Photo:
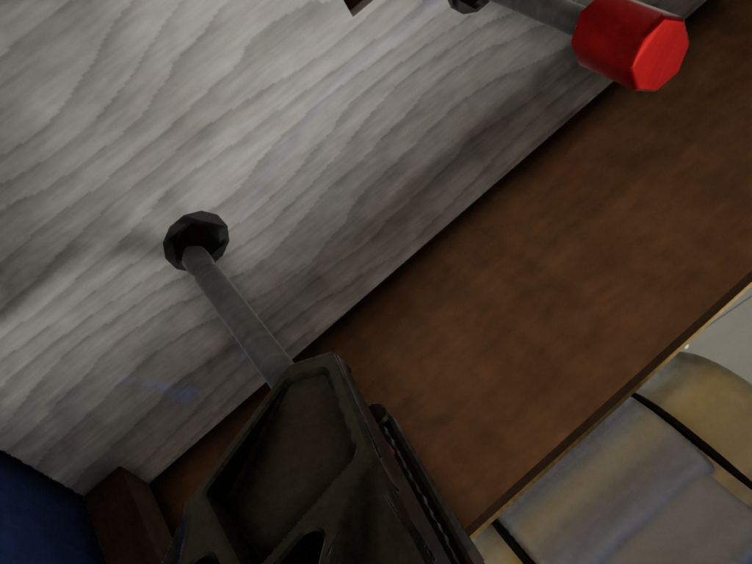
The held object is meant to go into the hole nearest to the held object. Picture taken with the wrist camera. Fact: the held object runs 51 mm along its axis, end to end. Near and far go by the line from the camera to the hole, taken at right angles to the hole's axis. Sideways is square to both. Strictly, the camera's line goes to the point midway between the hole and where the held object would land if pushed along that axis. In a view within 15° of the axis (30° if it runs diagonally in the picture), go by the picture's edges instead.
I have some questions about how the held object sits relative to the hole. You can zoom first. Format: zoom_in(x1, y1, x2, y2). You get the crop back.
zoom_in(130, 180, 310, 360)
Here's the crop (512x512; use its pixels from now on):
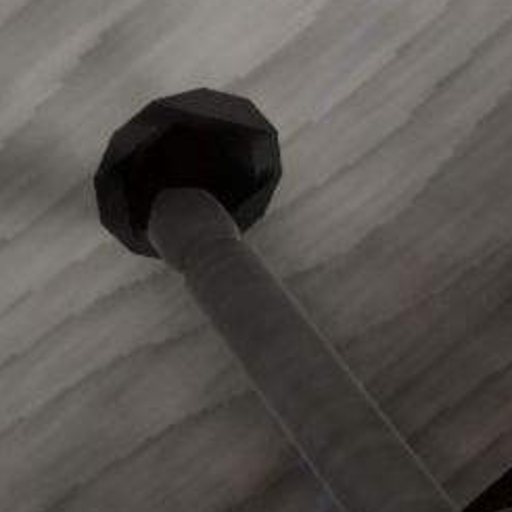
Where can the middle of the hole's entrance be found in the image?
(190, 176)
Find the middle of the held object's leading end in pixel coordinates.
(168, 199)
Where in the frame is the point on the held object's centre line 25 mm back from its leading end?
(361, 459)
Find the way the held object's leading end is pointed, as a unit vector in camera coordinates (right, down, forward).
[-0.50, -0.49, 0.71]
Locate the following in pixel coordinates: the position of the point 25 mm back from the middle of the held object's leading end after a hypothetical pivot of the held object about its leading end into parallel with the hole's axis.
(354, 465)
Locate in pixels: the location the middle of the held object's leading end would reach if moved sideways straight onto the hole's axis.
(196, 185)
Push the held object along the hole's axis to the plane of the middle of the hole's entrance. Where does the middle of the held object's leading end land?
(161, 190)
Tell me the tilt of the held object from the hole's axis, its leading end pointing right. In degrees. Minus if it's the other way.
-1
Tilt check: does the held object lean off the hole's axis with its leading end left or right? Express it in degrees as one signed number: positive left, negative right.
1
